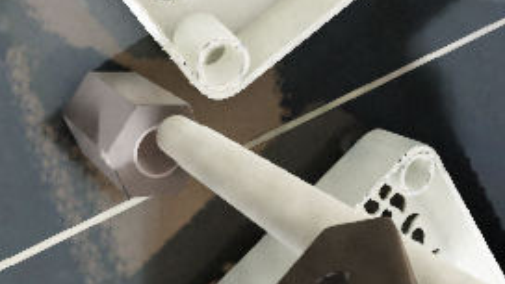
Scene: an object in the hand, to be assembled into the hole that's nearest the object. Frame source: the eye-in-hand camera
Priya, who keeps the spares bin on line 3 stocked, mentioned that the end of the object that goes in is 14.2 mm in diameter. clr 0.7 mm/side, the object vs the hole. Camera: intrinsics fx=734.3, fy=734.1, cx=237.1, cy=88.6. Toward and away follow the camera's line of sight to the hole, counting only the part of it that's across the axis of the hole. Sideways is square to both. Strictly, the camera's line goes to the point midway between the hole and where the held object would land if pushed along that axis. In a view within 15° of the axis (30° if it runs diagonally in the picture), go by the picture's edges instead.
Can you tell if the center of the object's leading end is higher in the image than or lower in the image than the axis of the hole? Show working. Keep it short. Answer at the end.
Leading end at (174, 134), hole at (159, 151)
Gap along the axis ≈ 0.8 mm
Pushed straight in, it lands at (173, 133)
Its miss has a component of 22.5 px up in the image
Scale that way ≈ 3.17 px/mm
Offset = 22.5 / 3.17 = 7.1 mm
Answer: Higher
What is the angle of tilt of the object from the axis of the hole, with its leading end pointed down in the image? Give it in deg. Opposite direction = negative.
1
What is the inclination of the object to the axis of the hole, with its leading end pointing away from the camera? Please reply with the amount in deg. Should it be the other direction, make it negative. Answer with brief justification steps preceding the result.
Leading end at (174, 134)
50 mm back along its center line: (247, 181)
If it were straight, that would be at (255, 189)
The difference has a component of 10.4 px towards the camera
At about 3.06 px/mm, that's 10.4 / 3.06 = 3.4 mm
Its back end leans asin(3.4 / 50) = 4° that way, so its leading end points away from the camera
Answer: 4
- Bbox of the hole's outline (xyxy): [136, 127, 182, 174]
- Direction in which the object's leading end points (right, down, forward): [-0.45, -0.19, 0.87]
